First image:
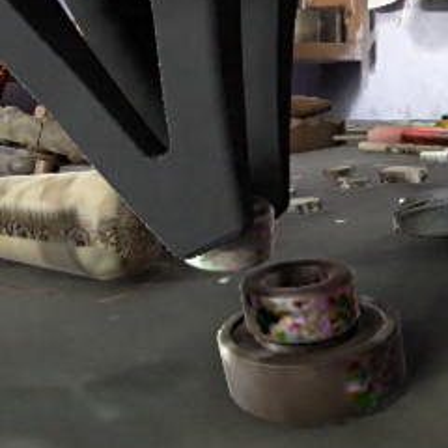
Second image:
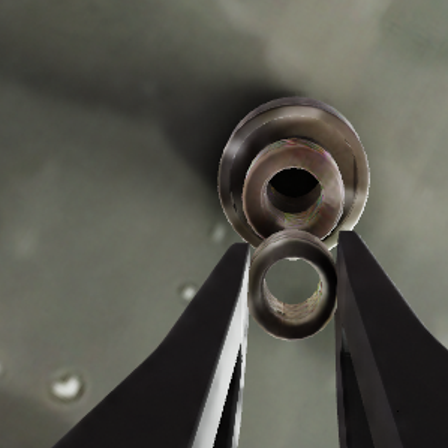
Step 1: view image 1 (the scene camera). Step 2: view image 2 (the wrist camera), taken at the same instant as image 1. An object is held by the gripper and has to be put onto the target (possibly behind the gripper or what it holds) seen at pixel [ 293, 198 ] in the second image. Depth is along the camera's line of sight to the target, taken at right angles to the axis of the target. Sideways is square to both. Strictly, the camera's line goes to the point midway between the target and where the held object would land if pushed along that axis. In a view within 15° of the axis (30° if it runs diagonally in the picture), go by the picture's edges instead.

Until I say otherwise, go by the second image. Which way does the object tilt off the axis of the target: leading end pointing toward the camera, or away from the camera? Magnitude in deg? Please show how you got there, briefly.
If it were straight, the object would be seen about 23° from end-on
It's seen about 15° from end-on
Its rear end leans 23 - 15 = 8° toward the camera, so its leading end points away from the camera
=> 8° away
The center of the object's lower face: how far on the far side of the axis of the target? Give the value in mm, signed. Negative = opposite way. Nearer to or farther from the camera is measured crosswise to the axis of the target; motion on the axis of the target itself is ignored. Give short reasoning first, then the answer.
The second image: leading end at (292, 274), target at (293, 198)
The first image: leading end at (226, 256), target at (296, 274)
Let g be the gap along the axis, d the offset away from the second image's camera, and s the offset to the right in the second image
s ≈ -0.2 mm
In the second image it looks 13.0 mm out along the axis: 0.3 g + 0.96 d = 13.0
In the first image it looks 4.1 mm out along the axis: 0.95 g + 0.13 d - 0.27 s = 4.1
Solving: g = 2.5 mm, d = 12.8 mm
=> 12.8
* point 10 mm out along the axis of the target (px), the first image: (289, 212)
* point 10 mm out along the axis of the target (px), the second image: (293, 216)
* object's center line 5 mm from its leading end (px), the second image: (292, 283)
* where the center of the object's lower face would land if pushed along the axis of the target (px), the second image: (292, 269)
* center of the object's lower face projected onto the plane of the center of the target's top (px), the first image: (229, 271)
